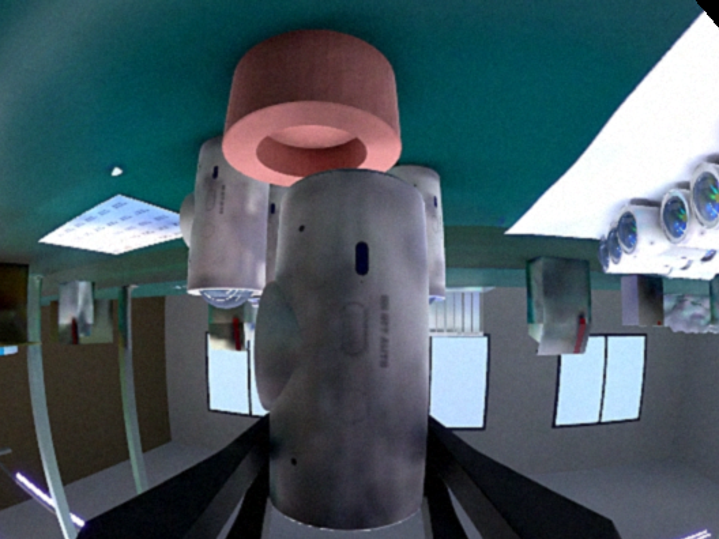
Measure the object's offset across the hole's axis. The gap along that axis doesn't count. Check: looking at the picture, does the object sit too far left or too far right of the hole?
Too far right
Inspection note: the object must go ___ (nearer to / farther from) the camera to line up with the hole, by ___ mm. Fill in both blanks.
Farther from, 26.3 mm
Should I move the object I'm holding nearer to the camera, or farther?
I should move it farther.
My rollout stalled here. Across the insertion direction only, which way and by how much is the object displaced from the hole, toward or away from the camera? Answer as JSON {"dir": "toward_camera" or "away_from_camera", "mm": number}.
{"dir": "toward_camera", "mm": 26.3}
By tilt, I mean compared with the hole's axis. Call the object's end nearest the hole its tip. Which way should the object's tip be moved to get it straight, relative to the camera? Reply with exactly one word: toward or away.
toward
